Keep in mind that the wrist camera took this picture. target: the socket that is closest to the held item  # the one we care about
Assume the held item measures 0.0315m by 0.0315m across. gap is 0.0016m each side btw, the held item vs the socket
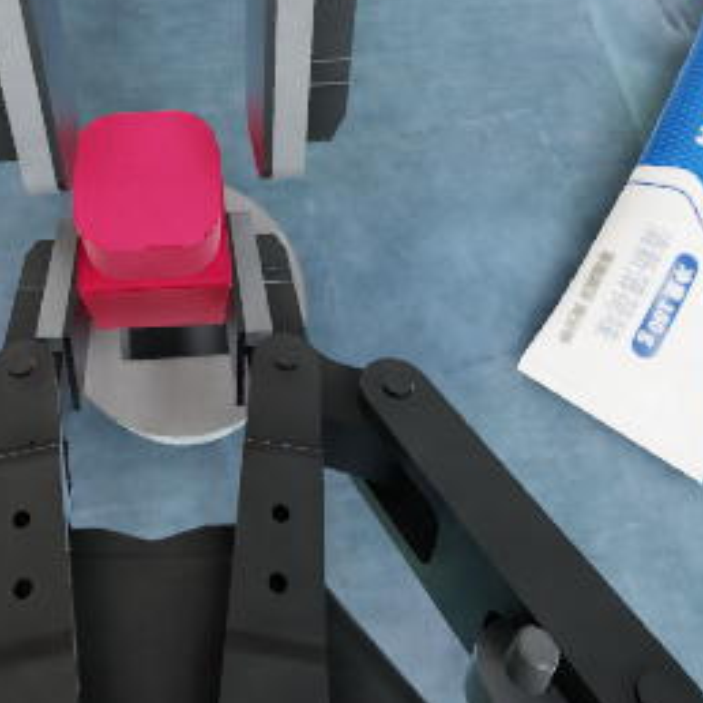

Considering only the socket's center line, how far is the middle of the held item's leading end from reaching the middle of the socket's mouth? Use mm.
Unclear when looking along the axis: about 27 to 50 mm. A side view would help.
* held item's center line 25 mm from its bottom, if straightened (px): (153, 235)
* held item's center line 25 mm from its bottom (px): (154, 232)
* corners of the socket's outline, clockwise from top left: (118, 242), (230, 234), (242, 353), (121, 361)

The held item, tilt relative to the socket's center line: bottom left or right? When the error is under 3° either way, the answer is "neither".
neither
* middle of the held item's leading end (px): (158, 264)

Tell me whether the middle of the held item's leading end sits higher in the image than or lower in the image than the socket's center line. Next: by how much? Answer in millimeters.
1.2 mm higher
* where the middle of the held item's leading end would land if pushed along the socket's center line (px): (163, 291)
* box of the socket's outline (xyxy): [118, 234, 242, 361]
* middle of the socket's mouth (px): (178, 295)
